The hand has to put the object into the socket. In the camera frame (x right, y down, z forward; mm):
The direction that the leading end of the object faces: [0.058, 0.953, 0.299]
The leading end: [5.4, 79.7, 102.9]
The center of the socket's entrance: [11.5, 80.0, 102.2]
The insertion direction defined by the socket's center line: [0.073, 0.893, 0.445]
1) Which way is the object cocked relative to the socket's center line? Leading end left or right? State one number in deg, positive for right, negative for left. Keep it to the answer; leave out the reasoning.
-1
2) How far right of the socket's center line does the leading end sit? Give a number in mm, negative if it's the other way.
-6.1
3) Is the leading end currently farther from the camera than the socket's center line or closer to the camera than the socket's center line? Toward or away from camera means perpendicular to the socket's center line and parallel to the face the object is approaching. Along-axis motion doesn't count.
farther
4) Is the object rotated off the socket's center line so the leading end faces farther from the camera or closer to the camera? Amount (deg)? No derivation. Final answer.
closer, 9°
